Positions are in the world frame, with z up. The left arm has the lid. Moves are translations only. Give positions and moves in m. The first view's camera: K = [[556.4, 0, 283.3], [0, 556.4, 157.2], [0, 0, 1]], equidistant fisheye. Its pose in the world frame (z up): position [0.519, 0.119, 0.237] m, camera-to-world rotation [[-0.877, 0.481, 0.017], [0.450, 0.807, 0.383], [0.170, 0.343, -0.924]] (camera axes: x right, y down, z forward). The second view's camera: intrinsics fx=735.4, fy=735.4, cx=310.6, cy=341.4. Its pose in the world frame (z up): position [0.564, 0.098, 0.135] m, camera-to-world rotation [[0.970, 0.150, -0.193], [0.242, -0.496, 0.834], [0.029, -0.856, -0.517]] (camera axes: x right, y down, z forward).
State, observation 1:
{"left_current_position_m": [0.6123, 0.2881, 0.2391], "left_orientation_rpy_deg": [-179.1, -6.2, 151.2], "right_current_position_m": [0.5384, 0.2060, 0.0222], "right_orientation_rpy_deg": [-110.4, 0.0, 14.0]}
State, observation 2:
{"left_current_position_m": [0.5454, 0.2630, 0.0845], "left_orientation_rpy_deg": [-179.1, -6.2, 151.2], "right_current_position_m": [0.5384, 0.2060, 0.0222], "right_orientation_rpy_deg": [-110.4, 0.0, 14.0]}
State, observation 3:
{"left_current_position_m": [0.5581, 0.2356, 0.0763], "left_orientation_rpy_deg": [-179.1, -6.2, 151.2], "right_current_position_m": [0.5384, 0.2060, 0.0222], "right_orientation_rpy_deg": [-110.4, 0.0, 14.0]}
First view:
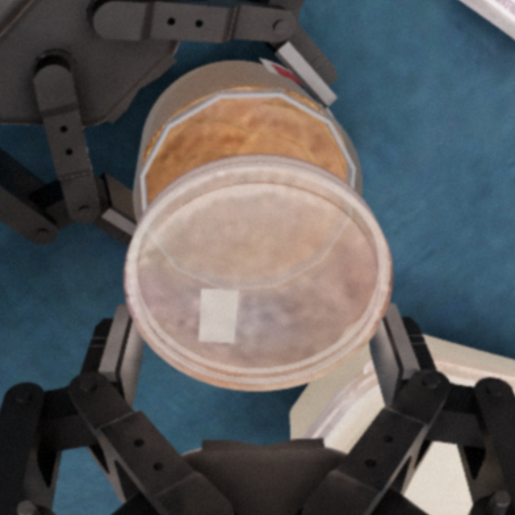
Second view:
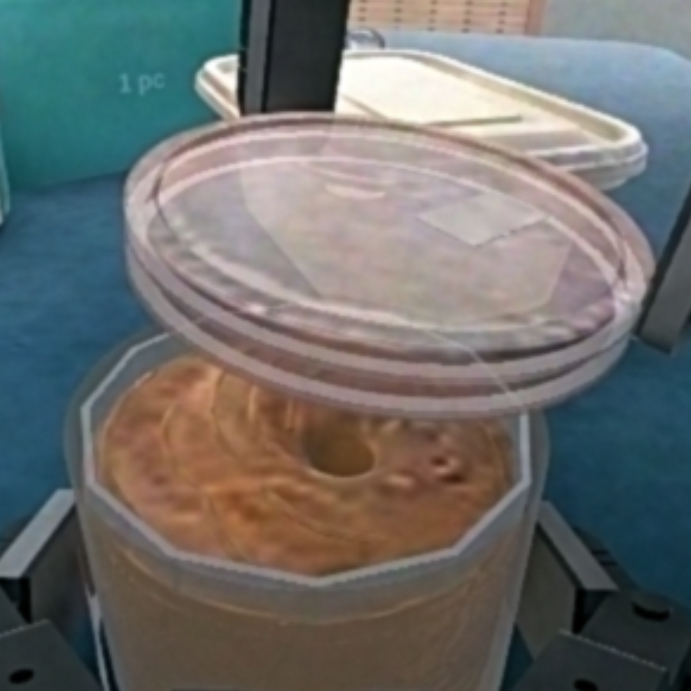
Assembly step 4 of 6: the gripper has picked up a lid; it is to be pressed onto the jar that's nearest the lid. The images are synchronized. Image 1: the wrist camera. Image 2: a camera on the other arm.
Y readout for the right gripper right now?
0.2060
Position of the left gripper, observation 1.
[0.6123, 0.2881, 0.2391]
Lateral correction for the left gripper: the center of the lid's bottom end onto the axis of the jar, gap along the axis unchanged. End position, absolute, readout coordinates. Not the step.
[0.5497, 0.2204, 0.0763]
